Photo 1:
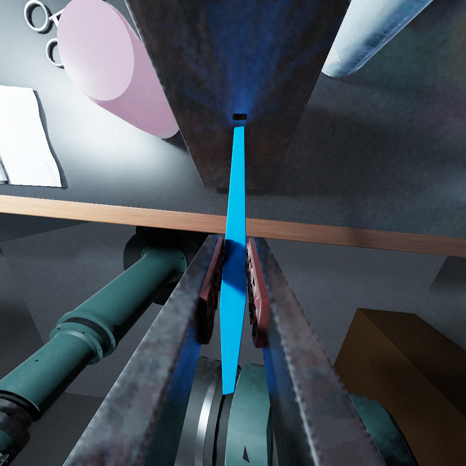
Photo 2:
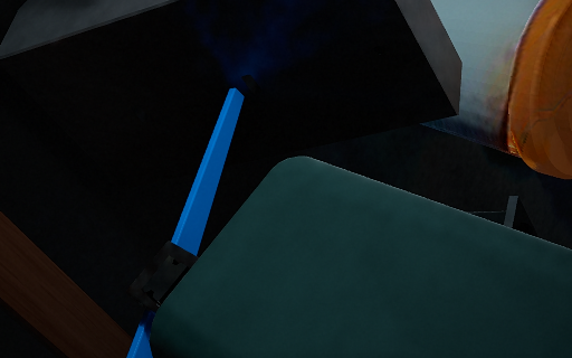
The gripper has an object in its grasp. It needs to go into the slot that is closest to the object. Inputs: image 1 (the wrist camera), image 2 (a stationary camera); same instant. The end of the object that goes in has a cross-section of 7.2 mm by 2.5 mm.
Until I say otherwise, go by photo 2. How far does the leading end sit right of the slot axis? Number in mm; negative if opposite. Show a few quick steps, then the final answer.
Leading end at (237, 91), slot at (251, 84)
Gap along the axis ≈ 1.6 mm
Pushed straight in, it lands at (238, 88)
Its miss has a component of 11.8 px left
Scale that way ≈ 3.15 px/mm
Offset = 11.8 / 3.15 = 3.7 mm
Answer: -3.7
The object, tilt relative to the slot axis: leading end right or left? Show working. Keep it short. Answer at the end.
Leading end at (237, 91)
50 mm back along its center line: (193, 222)
If it were straight, that would be at (203, 217)
The difference has a component of 9.1 px left
At about 3.5 px/mm, that's 9.1 / 3.5 = 2.6 mm
Its rear end leans asin(2.6 / 50) = 3° that way, so its leading end points right
Answer: Right
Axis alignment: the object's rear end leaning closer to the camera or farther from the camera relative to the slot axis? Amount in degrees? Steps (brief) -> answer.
Leading end at (237, 91)
50 mm back along its center line: (193, 222)
If it were straight, that would be at (203, 217)
The difference has a component of 7.2 px farther from the camera
At about 1.94 px/mm, that's 7.2 / 1.94 = 3.7 mm
Its rear end leans asin(3.7 / 50) = 4° that way, so its leading end points closer to the camera
Answer: 4 degrees farther
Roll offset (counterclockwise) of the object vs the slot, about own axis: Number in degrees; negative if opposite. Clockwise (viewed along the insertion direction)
-3
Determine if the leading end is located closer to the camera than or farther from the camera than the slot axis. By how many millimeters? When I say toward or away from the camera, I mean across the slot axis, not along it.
3.4 mm farther
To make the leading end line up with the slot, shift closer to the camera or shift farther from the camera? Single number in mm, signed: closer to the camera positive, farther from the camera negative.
3.4
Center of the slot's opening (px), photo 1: (239, 116)
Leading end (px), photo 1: (239, 127)
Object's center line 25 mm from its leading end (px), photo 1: (238, 166)
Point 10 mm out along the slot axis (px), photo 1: (238, 131)
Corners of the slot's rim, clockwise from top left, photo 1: (232, 113), (247, 113), (246, 120), (232, 120)
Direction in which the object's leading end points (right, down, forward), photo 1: [0.04, -0.99, 0.13]
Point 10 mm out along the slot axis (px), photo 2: (245, 107)
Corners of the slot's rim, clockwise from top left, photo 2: (240, 76), (250, 73), (263, 91), (253, 94)
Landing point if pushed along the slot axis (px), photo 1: (239, 125)
